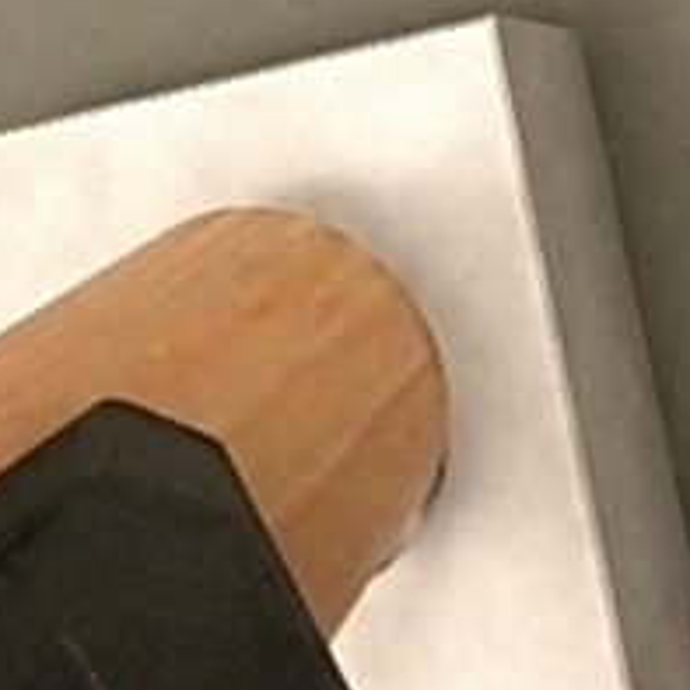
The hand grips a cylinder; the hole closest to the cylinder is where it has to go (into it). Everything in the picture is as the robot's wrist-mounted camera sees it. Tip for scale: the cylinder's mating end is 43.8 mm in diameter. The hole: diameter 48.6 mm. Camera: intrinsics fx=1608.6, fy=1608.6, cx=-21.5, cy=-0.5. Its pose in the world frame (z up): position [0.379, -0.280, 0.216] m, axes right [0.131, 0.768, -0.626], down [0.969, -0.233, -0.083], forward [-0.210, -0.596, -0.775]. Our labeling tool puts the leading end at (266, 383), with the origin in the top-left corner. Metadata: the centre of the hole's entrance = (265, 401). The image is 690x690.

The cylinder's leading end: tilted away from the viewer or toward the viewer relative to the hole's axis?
away
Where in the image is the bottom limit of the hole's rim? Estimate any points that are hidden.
(315, 601)
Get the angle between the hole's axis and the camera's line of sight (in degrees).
30 degrees
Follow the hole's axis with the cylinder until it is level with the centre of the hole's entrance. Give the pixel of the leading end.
(302, 375)
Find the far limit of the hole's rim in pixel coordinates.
(112, 434)
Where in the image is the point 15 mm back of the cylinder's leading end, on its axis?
(223, 425)
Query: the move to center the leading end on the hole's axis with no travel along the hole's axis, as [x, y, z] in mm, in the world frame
[2.8, -5.9, 0.0]
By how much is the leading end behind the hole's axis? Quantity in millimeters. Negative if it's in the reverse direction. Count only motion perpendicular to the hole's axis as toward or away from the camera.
-6
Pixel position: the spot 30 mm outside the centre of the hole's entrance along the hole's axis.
(135, 431)
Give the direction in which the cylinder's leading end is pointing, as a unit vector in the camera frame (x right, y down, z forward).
[0.48, -0.11, 0.87]
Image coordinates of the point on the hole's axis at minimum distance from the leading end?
(228, 410)
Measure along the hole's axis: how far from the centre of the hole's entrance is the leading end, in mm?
9 mm
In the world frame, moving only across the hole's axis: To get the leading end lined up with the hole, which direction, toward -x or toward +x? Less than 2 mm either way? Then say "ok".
+x
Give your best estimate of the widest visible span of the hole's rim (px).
397 px
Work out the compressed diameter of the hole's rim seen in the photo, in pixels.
333 px
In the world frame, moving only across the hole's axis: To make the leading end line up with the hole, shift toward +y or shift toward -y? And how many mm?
-y, 6 mm
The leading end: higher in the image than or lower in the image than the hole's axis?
higher
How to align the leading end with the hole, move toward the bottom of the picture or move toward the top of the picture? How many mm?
down, 2 mm
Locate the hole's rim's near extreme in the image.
(440, 364)
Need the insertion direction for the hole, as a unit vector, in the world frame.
[0.00, 0.00, -1.00]
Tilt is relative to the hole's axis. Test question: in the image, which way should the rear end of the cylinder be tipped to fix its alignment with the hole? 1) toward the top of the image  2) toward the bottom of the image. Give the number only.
1
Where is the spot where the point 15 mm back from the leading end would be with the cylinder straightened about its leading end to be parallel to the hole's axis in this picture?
(202, 396)
